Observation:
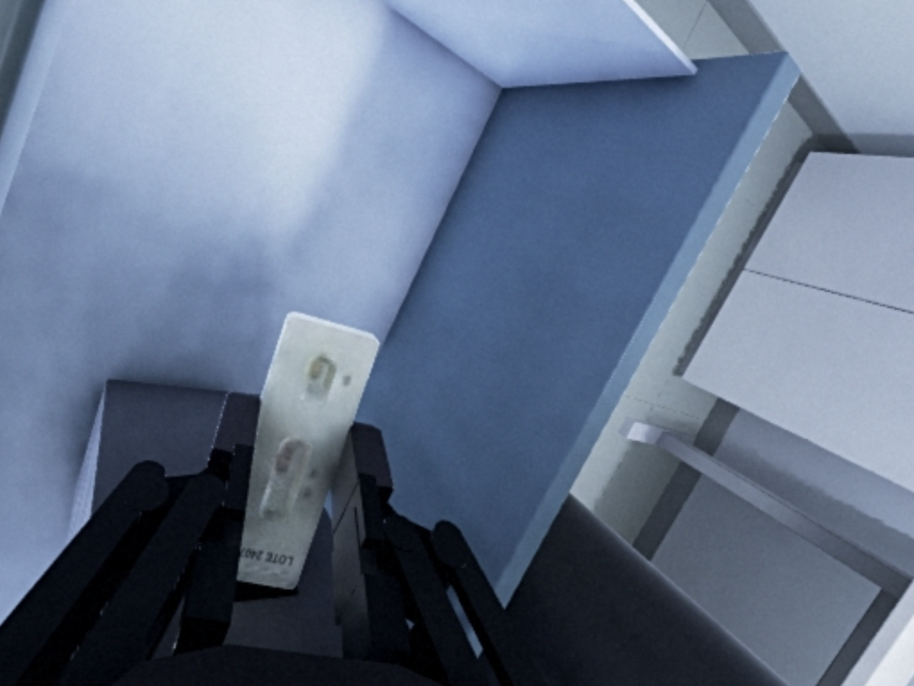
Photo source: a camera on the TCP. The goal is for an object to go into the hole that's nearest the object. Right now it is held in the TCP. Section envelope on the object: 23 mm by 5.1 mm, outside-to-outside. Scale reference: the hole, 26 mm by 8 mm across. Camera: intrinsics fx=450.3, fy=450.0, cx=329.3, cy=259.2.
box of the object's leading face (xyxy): [205, 559, 294, 591]
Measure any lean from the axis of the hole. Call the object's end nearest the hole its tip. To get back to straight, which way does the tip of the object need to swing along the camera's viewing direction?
Away from the camera
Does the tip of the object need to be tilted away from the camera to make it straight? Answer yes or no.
yes
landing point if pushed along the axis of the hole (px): [247, 584]
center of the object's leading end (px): [251, 575]
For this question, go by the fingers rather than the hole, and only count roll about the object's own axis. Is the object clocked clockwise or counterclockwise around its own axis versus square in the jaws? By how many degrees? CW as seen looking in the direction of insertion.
clockwise, 0.3°
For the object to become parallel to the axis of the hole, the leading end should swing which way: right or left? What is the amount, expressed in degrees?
left, 1.9°
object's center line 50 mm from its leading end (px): [311, 395]
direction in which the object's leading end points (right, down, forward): [-0.31, 0.95, 0.10]
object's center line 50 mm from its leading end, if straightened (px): [315, 402]
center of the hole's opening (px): [249, 585]
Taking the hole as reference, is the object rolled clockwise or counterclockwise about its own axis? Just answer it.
clockwise
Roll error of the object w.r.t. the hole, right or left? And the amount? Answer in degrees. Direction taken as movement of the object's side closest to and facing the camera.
left, 16.7°
